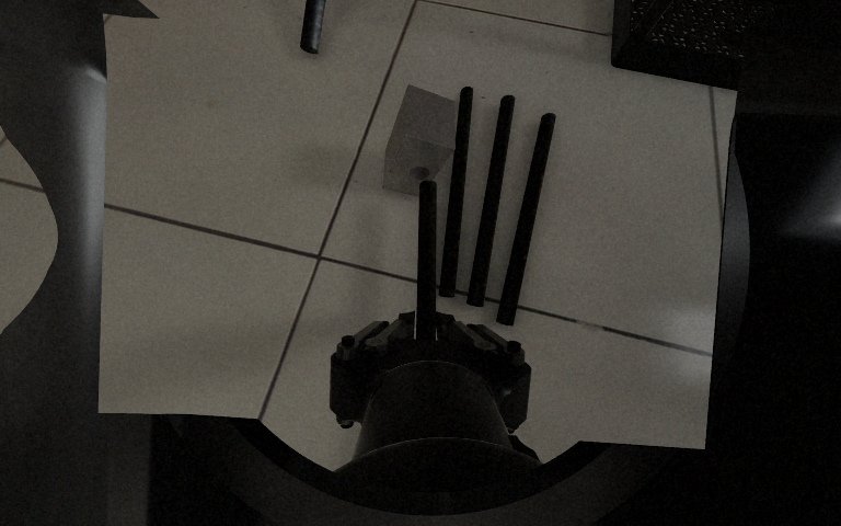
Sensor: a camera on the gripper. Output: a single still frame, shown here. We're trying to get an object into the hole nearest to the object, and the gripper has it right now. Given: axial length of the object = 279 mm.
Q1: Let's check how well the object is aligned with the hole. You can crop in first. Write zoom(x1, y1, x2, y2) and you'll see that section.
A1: zoom(360, 140, 470, 250)
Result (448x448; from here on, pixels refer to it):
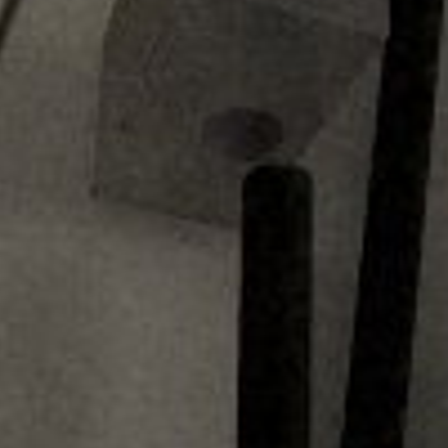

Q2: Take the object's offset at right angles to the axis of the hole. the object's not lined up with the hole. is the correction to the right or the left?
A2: to the left

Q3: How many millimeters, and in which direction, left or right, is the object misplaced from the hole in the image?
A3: 9 mm, right

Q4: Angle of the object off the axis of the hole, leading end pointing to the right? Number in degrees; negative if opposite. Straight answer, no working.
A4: 0

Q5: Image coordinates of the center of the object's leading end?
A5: (278, 183)

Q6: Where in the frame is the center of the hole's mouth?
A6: (243, 135)

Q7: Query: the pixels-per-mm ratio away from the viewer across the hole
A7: 2.4

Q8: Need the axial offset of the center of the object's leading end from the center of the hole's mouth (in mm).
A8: 14

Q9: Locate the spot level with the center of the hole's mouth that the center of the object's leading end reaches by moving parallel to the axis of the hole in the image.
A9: (279, 135)
